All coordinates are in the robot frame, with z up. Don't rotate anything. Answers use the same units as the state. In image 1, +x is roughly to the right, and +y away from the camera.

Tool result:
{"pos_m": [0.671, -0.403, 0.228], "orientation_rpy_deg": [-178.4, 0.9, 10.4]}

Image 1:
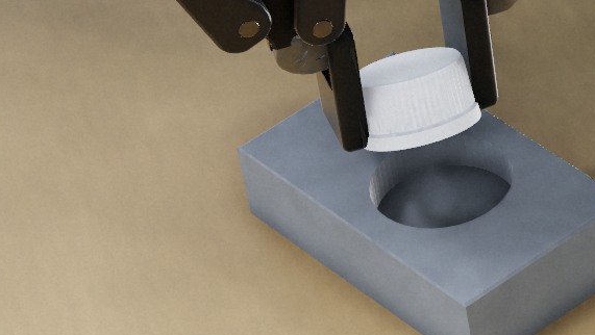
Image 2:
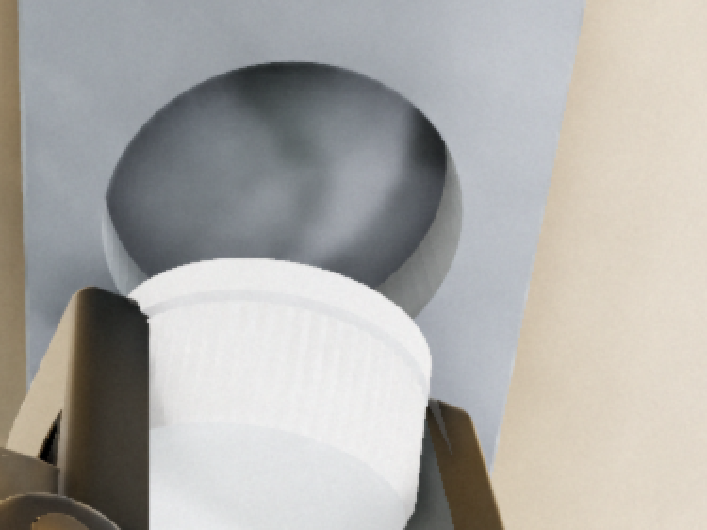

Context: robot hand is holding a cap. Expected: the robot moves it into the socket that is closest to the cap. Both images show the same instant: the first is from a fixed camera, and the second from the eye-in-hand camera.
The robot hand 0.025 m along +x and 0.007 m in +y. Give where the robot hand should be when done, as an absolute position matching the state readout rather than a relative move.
[0.696, -0.396, 0.228]
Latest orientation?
[-178.4, 0.9, 10.4]
